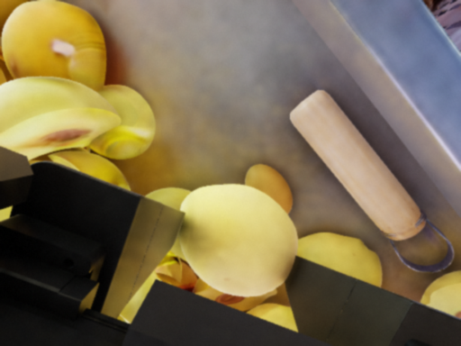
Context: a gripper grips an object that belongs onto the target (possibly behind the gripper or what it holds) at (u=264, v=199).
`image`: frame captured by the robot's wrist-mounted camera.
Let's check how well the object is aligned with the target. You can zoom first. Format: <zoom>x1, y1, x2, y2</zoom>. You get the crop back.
<zoom>140, 160, 320, 340</zoom>
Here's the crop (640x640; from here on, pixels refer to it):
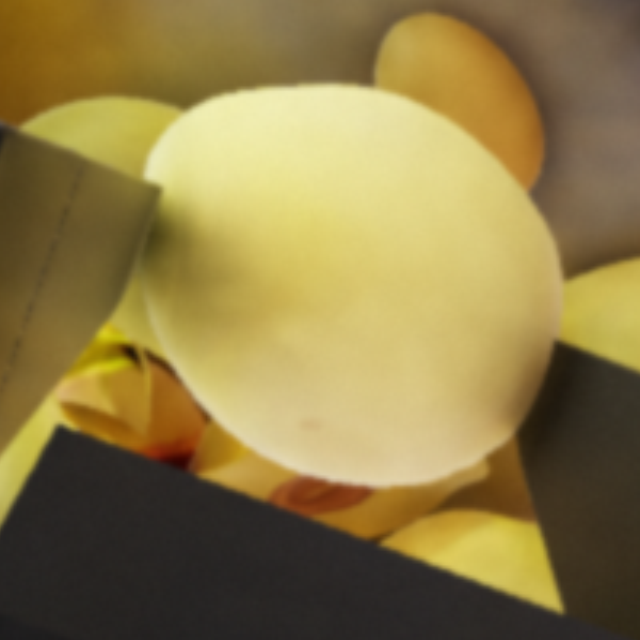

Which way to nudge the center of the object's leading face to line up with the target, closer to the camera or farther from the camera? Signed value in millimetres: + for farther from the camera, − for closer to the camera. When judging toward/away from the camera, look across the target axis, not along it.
-7

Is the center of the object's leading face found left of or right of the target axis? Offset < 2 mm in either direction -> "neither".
Left

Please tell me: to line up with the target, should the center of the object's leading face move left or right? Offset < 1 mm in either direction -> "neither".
Right

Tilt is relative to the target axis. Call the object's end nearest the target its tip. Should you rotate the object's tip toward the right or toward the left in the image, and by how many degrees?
Toward the right, 12°

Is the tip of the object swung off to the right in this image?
No.

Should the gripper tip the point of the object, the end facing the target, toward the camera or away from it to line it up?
Away from it

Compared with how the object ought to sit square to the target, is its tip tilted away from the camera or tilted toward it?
Toward it

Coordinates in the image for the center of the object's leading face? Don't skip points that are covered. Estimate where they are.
(349, 264)

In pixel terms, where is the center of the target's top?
(444, 140)

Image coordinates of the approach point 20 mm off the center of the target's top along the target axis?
(421, 194)

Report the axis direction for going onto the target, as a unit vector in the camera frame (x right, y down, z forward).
[0.30, -0.35, 0.89]

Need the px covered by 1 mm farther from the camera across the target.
4.9

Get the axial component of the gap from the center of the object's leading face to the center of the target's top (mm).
35 mm

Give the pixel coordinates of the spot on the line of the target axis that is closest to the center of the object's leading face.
(399, 245)

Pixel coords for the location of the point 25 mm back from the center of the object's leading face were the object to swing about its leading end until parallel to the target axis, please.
(295, 372)

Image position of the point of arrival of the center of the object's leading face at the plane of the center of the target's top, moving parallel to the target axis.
(402, 157)
